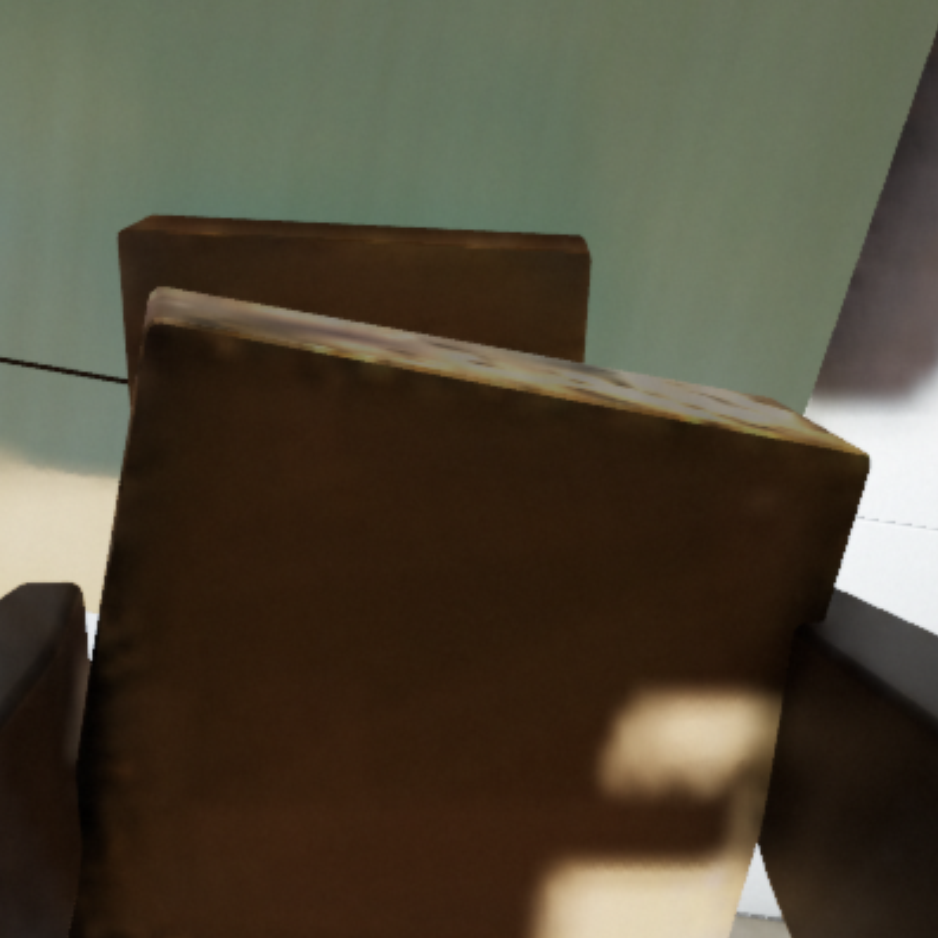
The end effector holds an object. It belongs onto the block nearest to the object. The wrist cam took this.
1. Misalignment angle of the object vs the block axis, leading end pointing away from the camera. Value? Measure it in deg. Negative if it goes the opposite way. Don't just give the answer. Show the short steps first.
Leading end at x=410, y=631
10 mm back along its center line: x=418, y=701
If it were straight, that would be at x=422, y=702
The difference has a component of 1.6 px towards the camera
At about 12.53 px/mm, that's 1.6 / 12.53 = 0.1 mm
Its rear end leans asin(0.1 / 10) = 1° that way, so its leading end points away from the camera
Answer: 1
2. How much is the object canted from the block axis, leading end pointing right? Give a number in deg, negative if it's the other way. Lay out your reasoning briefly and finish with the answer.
Leading end at x=410, y=631
10 mm back along its center line: x=418, y=701
If it were straight, that would be at x=422, y=702
The difference has a component of 3.7 px left
At about 14.75 px/mm, that's 3.7 / 14.75 = 0.3 mm
Its rear end leans asin(0.3 / 10) = 2° that way, so its leading end points right
Answer: 2
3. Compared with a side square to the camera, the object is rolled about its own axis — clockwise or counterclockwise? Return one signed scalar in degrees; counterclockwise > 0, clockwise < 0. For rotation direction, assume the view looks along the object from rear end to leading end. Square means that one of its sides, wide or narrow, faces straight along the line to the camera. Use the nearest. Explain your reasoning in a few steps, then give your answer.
Across its leading end, its midline runs from x=93, y=578 to x=714, y=683
Square to the camera, that would run from x=97, y=669 to x=730, y=593
So it's rolled about 19° clockwise
Answer: -19
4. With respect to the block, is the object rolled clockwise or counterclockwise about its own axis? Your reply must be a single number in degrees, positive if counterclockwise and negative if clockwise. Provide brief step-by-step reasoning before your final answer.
Across its leading end, its midline runs from x=93, y=578 to x=714, y=683
Matched to the block, that would run from x=92, y=636 to x=728, y=627
So it's rolled about 12° clockwise
Answer: -12
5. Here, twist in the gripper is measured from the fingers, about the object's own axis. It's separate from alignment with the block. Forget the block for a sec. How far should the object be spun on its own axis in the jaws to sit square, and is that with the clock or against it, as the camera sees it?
11 degrees against the clock
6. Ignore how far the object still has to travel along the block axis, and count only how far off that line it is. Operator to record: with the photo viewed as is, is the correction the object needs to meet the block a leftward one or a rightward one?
Leftward
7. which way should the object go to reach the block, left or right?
left
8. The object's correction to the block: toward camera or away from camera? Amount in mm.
Away from camera, 5.9 mm.
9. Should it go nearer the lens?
No
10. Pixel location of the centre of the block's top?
x=357, y=453
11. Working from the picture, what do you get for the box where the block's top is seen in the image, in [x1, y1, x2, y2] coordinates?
[113, 221, 598, 658]
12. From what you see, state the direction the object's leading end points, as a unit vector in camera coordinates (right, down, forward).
[-0.01, -0.48, 0.88]
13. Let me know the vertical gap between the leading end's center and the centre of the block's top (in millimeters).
49.4 mm
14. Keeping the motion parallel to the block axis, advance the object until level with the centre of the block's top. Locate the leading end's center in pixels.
x=369, y=396
